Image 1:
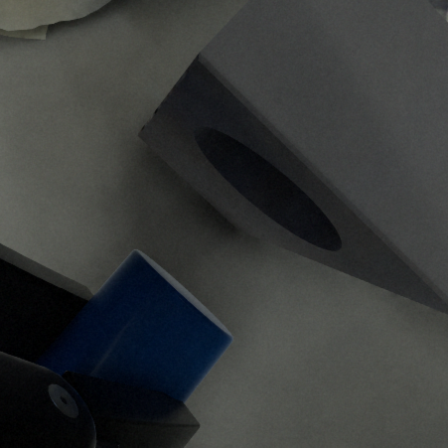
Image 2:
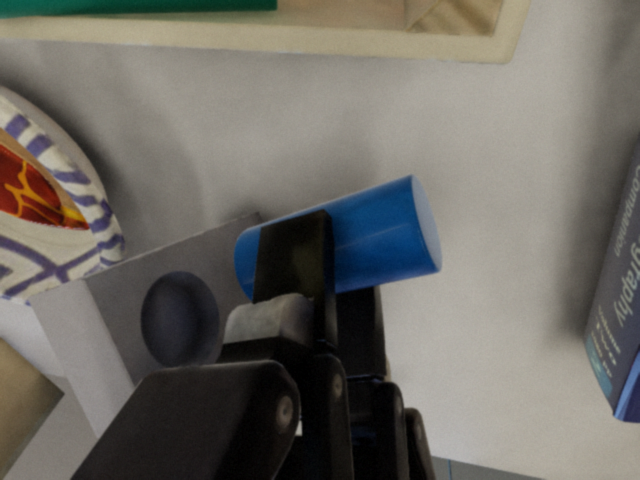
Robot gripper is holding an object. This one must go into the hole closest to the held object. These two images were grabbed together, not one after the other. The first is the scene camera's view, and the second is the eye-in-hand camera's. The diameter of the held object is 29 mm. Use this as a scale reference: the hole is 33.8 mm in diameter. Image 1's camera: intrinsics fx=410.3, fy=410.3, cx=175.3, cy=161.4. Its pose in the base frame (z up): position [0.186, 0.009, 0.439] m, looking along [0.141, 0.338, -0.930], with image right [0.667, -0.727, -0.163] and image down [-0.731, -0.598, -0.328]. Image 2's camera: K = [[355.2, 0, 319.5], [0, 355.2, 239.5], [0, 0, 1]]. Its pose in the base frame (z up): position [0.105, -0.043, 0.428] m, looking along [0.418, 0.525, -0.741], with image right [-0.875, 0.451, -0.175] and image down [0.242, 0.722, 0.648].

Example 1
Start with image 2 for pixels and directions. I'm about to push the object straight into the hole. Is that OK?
No. Move the object 12 mm down in the image and 15 mm closer to the camera. Then push it straight in.
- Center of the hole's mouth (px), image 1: [261, 189]
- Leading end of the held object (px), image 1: [183, 291]
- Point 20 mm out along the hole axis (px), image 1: [190, 271]
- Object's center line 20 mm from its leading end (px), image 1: [123, 364]
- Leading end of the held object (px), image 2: [260, 267]
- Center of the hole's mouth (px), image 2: [184, 319]
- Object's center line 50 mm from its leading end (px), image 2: [394, 231]
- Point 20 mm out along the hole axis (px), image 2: [229, 309]
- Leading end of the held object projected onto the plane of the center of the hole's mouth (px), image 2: [209, 280]
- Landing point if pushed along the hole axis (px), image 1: [254, 208]

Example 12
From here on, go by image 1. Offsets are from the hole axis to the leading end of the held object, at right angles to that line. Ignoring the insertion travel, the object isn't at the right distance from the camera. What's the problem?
It's too far from the camera.

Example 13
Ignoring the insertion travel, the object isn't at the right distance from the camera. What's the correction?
Bring it closer to the camera.
